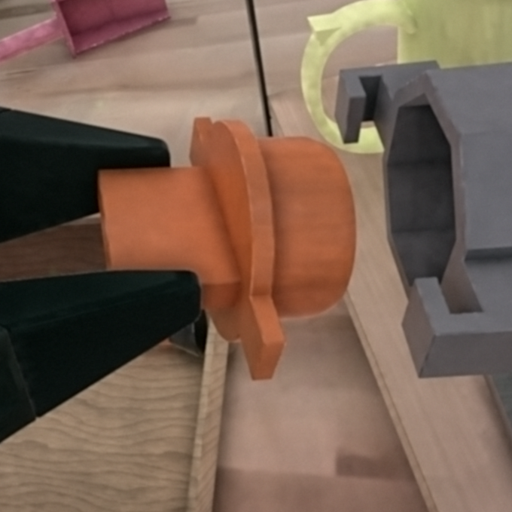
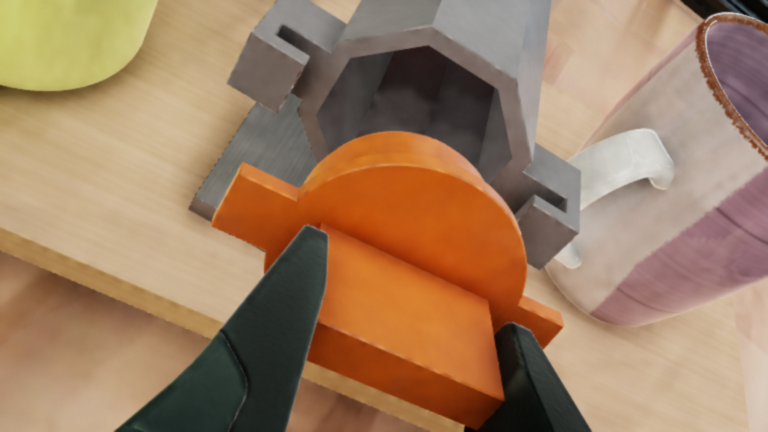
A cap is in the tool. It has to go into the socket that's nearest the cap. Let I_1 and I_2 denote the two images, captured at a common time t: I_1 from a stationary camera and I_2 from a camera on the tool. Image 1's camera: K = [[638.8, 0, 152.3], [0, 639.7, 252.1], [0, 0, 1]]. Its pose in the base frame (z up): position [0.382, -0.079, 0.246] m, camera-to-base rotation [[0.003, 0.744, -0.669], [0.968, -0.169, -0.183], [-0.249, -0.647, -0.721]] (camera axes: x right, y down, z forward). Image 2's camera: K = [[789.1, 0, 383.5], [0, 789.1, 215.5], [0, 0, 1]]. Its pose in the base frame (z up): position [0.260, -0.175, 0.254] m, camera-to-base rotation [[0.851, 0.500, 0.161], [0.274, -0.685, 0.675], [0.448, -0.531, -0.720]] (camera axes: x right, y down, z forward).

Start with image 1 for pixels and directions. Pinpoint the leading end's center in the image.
[319, 226]

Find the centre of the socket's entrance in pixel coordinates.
[416, 196]

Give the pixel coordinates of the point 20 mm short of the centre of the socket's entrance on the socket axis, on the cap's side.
[319, 204]

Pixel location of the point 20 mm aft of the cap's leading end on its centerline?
[228, 231]

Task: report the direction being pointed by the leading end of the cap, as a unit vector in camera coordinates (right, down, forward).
[0.99, -0.06, 0.14]

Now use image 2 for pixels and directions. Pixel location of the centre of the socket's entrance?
[412, 136]

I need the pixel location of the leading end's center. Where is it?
[394, 210]

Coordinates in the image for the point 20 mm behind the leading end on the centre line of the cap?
[395, 271]

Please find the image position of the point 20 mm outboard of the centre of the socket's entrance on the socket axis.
[394, 190]

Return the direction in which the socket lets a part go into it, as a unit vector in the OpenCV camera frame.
[0.21, -0.60, 0.77]

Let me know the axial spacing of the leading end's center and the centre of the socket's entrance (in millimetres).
20.3 mm

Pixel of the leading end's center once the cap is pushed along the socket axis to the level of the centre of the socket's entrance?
[412, 155]

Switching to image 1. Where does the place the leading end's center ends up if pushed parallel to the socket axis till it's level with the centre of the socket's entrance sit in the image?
[416, 218]

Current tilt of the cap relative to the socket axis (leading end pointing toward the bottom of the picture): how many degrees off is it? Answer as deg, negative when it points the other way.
2

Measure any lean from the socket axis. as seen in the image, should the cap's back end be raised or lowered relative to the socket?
it should be lowered.

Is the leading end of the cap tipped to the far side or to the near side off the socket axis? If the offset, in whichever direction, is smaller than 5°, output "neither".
Far side

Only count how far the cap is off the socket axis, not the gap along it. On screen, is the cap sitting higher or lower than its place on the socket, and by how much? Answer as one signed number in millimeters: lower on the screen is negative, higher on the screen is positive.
-4.6 mm

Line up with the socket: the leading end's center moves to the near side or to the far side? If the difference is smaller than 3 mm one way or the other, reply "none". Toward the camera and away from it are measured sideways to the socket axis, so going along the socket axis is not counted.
none
